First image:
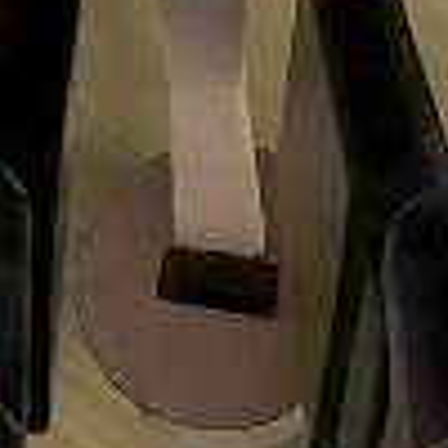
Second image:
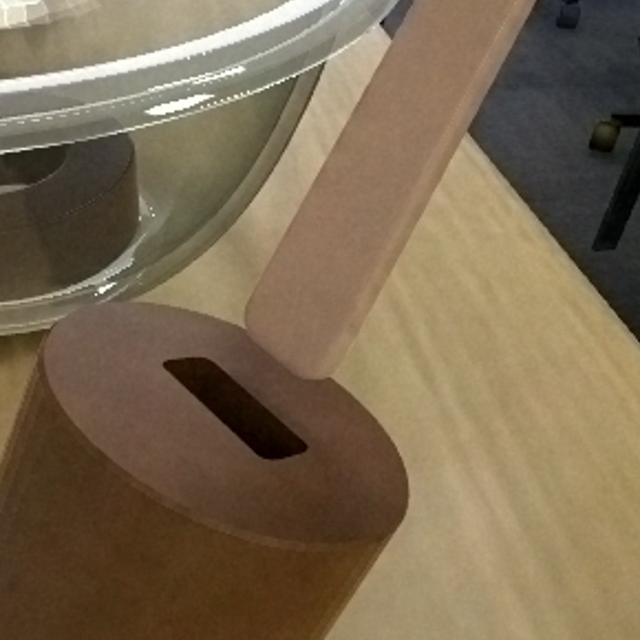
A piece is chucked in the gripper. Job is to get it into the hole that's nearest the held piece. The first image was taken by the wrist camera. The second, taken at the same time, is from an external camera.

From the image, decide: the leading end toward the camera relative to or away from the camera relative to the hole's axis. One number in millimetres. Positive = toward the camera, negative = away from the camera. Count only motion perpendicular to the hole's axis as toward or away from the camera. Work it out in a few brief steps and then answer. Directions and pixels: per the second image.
Leading end at (279, 357), hole at (234, 405)
Gap along the axis ≈ 4.8 mm
Pushed straight in, it lands at (259, 396)
Its miss has a component of 18.6 px away from the camera
Scale that way ≈ 4.51 px/mm
Offset = 18.6 / 4.51 = 4.1 mm
Answer: -4.1

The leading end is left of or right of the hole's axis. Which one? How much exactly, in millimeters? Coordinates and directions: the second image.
1.9 mm right

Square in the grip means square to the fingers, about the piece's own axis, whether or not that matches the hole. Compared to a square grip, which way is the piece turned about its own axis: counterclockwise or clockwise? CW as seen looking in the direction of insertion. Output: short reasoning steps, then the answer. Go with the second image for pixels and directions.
Across its leading end, its midline runs from (243, 328) to (317, 389)
Square in the fingers, that would run from (239, 328) to (320, 388)
So it's rolled about 6° clockwise
Answer: clockwise
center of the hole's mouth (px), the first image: (218, 281)
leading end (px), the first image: (219, 241)
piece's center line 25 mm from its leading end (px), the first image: (215, 188)
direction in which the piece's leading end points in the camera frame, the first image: [0.07, 0.36, 0.93]
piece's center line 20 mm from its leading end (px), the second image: (379, 173)
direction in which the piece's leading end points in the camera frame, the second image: [-0.42, 0.81, 0.41]
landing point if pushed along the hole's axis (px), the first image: (220, 248)

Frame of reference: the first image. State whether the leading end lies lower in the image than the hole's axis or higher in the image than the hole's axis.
higher

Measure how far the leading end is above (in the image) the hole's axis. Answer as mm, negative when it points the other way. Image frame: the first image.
+4.5

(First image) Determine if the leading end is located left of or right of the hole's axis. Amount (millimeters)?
0.3 mm right
